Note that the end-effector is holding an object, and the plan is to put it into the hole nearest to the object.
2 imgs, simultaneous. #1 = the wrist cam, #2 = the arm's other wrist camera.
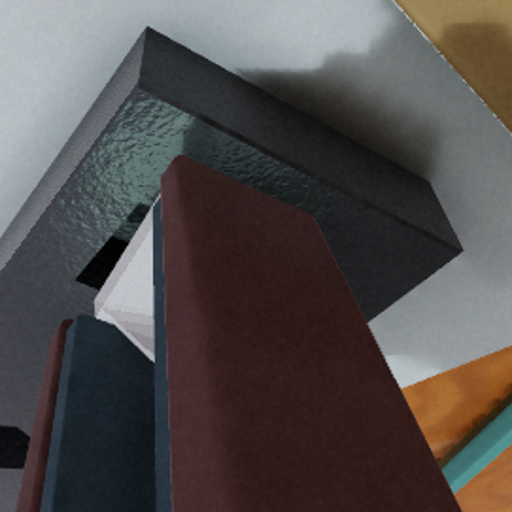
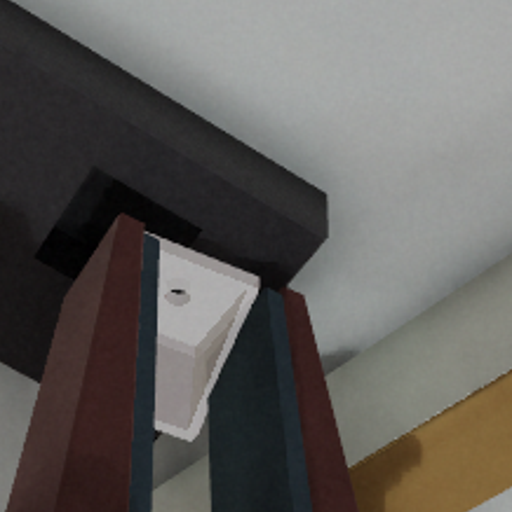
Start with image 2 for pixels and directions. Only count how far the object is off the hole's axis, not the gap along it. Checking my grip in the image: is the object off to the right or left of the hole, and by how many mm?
Right, 12 mm
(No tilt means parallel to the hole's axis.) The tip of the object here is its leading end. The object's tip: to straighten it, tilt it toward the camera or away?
Away, by 13°.
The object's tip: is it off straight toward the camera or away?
Toward, by 13°.
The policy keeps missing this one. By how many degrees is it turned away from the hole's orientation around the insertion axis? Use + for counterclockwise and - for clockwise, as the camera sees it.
4°
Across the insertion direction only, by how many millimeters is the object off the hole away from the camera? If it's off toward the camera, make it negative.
+2 mm
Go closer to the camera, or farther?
Closer.
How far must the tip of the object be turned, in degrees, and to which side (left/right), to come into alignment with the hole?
6 degrees, right
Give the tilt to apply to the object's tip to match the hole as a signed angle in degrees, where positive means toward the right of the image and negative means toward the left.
+6°
